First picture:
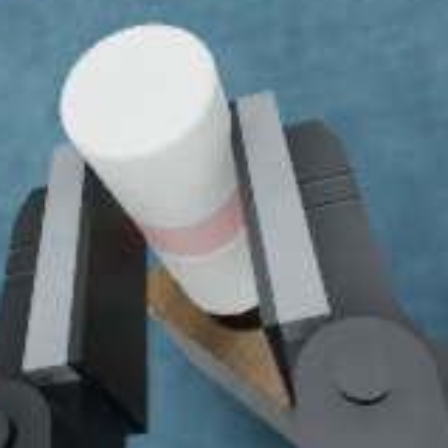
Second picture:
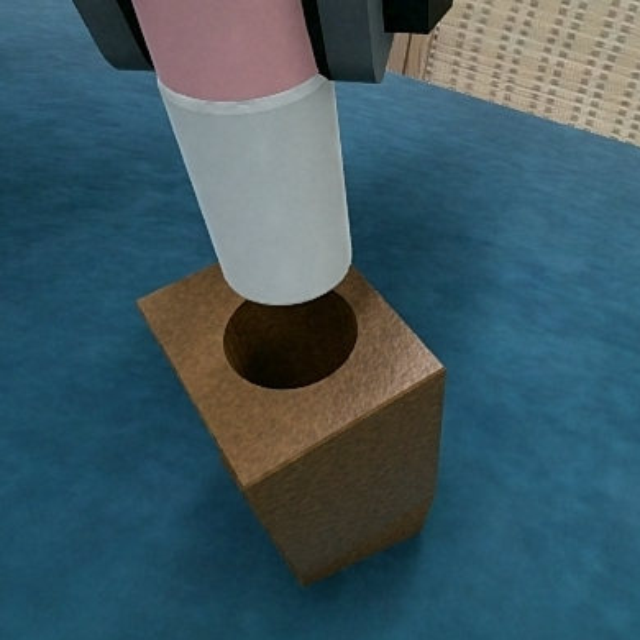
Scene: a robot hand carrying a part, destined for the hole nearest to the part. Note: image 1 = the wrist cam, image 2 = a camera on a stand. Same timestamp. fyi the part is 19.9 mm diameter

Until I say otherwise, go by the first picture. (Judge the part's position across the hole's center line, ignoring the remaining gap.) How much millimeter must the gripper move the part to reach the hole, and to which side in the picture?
2.2 mm to the right
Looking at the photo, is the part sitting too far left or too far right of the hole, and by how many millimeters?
Too far left, 2.2 mm
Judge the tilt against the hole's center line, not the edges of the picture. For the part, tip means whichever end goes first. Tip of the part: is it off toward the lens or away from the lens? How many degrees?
Away from the lens, 5°
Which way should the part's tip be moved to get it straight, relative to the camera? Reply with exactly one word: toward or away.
toward
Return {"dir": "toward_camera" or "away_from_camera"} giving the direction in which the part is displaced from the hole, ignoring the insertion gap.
{"dir": "toward_camera"}
